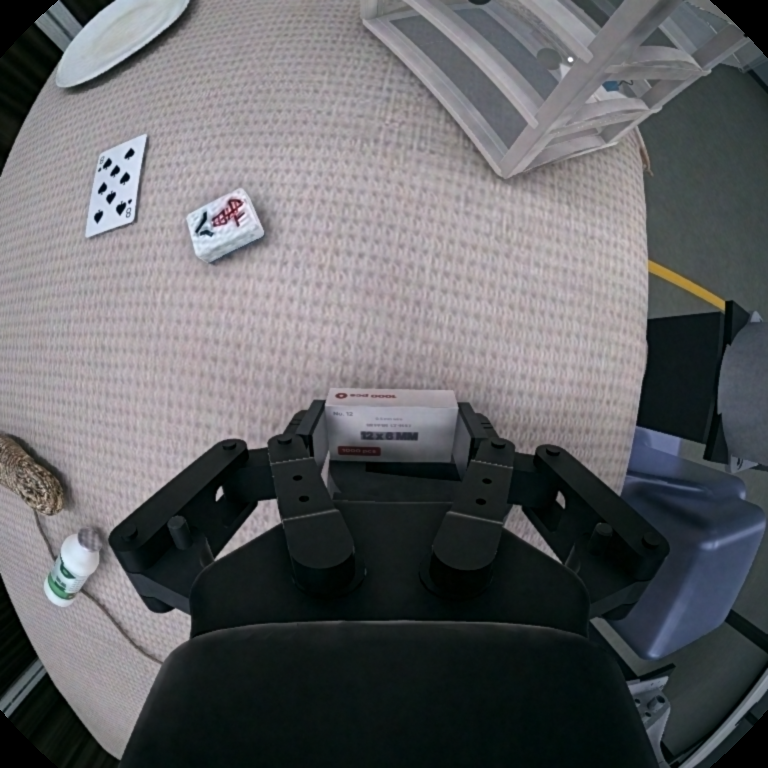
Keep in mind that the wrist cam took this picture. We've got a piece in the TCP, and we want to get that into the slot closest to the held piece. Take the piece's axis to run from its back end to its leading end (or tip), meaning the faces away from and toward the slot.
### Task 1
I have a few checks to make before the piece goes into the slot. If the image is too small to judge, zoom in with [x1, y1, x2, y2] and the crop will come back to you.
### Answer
[220, 260, 550, 590]
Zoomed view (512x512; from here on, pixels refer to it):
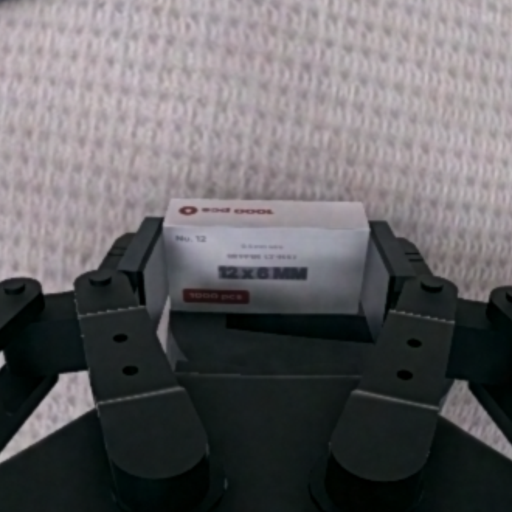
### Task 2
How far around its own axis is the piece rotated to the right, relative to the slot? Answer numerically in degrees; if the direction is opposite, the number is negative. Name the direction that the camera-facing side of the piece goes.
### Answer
-1.5
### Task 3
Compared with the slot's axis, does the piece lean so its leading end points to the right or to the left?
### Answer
Right
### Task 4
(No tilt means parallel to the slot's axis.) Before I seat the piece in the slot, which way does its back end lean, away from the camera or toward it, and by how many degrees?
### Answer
Toward the camera, by 11.6 degrees.
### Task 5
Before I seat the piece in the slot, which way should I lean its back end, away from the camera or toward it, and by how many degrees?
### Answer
Away from the camera, by 11.6 degrees.
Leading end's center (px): (264, 297)
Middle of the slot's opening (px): (317, 324)
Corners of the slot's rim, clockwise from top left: (227, 300), (396, 319), (409, 346), (225, 328)
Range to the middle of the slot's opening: 16.8 cm
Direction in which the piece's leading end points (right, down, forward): [-0.01, 0.88, 0.47]
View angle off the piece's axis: 50.4°
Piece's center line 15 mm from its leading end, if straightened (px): (272, 253)
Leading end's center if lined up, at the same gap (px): (321, 308)
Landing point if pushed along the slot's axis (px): (261, 313)
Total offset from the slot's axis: 17.7 mm
